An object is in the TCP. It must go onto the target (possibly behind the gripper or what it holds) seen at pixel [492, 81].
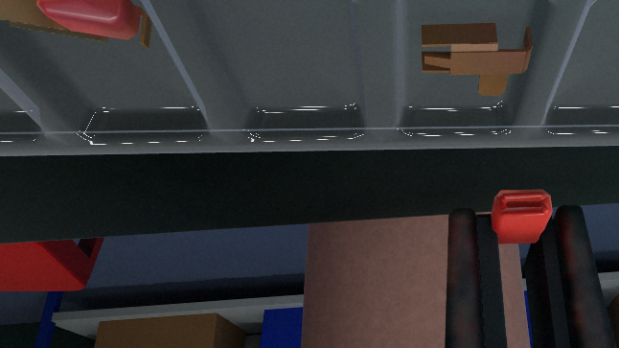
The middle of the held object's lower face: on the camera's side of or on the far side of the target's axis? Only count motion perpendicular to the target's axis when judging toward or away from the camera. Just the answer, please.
far side

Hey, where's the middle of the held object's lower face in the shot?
[517, 204]

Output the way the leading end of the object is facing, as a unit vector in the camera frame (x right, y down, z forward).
[-0.05, -0.88, 0.47]

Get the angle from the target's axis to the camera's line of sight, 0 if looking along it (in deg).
56

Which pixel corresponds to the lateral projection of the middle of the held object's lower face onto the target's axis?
[504, 188]

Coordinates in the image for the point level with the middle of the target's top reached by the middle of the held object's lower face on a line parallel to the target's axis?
[505, 102]
